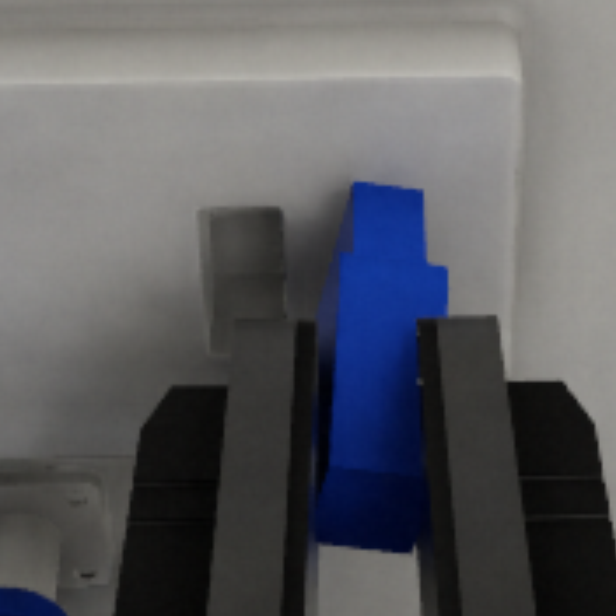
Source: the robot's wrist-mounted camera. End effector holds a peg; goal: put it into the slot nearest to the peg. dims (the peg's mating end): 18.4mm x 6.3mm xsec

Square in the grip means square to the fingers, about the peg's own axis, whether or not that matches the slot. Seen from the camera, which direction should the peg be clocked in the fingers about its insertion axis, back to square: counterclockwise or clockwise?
counterclockwise
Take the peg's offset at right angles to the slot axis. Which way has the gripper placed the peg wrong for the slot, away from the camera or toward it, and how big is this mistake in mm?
Toward the camera, 5.4 mm.
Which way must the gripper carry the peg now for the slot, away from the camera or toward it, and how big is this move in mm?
Away from the camera, 5.4 mm.
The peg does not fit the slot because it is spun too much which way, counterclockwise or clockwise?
clockwise
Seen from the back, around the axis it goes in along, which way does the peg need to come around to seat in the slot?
Counterclockwise
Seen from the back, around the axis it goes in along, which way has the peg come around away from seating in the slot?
Clockwise
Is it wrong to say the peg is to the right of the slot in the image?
No
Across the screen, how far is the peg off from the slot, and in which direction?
11.2 mm to the right
